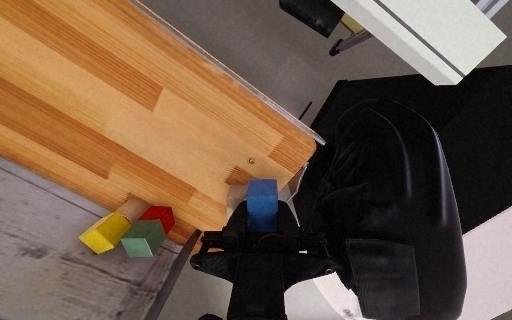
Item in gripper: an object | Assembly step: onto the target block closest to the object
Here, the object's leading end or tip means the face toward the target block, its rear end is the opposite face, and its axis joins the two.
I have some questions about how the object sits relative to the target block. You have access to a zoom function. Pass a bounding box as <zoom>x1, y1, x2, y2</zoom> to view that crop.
<zoom>180, 140, 320, 280</zoom>
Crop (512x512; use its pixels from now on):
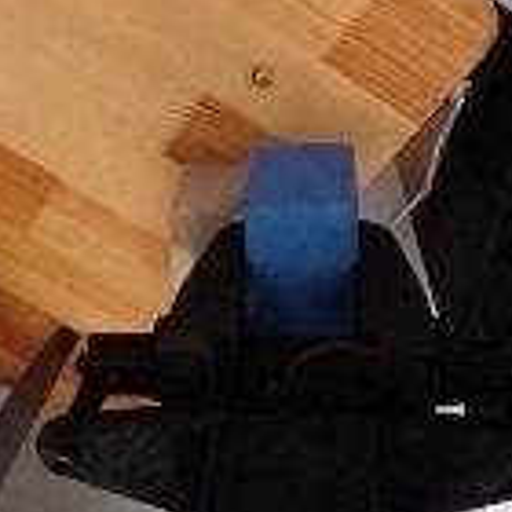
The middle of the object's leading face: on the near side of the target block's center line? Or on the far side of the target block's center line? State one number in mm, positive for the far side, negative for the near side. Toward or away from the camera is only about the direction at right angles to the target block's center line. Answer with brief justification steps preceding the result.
Leading end at (307, 230), target block at (215, 291)
Gap along the axis ≈ 0.8 mm
Pushed straight on, it lands at (307, 229)
Its miss has a component of 74.0 px to the near side
Scale that way ≈ 2.55 px/mm
Offset = 74.0 / 2.55 = 29.0 mm
Answer: -29.0
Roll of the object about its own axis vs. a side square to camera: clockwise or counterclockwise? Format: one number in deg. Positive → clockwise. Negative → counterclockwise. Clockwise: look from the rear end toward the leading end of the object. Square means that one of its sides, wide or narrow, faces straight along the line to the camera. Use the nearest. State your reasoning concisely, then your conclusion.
Across its leading end, its midline runs from (260, 230) to (354, 230)
Square to the camera, that would run from (260, 227) to (354, 233)
So it's rolled about 4° counterclockwise
Answer: -4
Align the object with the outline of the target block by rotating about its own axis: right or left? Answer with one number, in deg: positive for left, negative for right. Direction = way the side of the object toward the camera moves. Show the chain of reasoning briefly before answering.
Across its leading end, its midline runs from (260, 230) to (354, 230)
Matched to the target block, that would run from (260, 226) to (354, 235)
So it's rolled about 6° left
Answer: -6
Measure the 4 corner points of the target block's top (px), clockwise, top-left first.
(168, 208), (265, 216), (256, 365), (170, 357)
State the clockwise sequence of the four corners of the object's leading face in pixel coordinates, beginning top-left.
(253, 142), (354, 141), (355, 310), (266, 308)
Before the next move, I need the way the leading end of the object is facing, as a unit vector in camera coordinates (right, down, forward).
[0.07, -0.38, 0.92]
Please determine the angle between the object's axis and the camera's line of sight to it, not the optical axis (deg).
37 degrees
